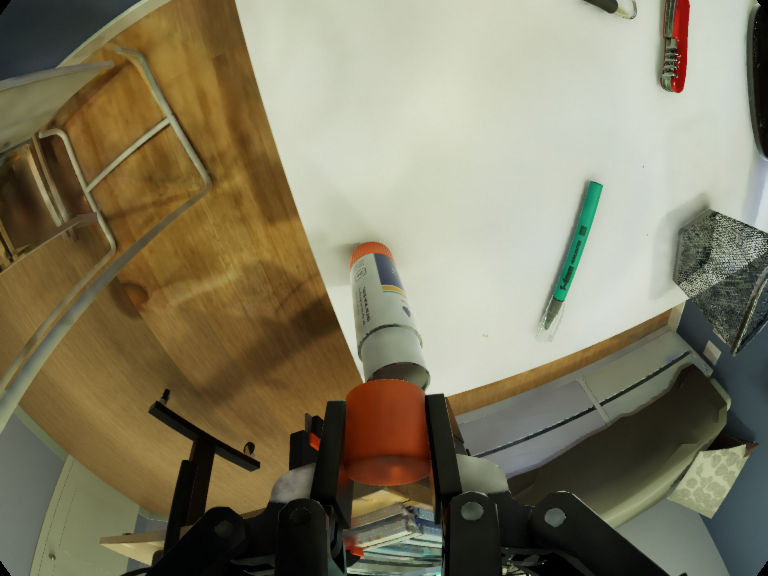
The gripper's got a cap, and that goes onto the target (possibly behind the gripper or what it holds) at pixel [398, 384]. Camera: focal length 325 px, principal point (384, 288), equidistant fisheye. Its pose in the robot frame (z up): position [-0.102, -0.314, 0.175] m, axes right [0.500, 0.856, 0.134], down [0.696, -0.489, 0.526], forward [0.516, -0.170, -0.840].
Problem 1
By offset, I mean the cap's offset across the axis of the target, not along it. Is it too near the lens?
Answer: Yes
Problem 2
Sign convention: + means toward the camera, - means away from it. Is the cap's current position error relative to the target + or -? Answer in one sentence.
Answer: The error is +.
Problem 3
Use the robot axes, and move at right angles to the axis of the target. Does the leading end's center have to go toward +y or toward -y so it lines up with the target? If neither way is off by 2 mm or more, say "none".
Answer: +y
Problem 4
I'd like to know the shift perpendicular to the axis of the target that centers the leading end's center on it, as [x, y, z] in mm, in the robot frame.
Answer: [5.6, 3.6, 0.0]
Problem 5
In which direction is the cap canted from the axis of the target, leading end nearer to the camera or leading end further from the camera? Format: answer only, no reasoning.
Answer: Nearer
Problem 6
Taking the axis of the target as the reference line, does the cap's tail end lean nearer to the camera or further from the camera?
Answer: Further
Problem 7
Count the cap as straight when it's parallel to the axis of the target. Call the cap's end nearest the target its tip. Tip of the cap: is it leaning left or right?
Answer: Right.
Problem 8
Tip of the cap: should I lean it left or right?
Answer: Left.
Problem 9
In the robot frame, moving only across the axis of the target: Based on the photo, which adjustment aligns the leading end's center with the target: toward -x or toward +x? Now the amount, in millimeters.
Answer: 6 mm +x
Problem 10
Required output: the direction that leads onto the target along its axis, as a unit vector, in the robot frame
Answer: [0.00, 0.00, -1.00]
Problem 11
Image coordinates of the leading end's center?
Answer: (386, 402)
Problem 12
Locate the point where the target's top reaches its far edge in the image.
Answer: (401, 404)
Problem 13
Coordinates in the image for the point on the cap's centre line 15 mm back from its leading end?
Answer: (388, 442)
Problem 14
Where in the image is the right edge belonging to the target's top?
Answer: (430, 378)
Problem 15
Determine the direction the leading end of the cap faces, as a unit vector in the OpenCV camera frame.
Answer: [-0.03, -0.59, 0.80]
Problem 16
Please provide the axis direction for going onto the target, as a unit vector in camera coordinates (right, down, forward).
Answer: [-0.13, -0.53, 0.84]
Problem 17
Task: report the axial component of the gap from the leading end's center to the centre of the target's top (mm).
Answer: 10
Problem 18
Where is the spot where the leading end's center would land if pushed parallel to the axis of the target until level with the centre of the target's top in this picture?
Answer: (382, 381)
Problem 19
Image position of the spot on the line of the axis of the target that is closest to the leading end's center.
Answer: (403, 406)
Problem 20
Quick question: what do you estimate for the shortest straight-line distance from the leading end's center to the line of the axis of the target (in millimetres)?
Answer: 7
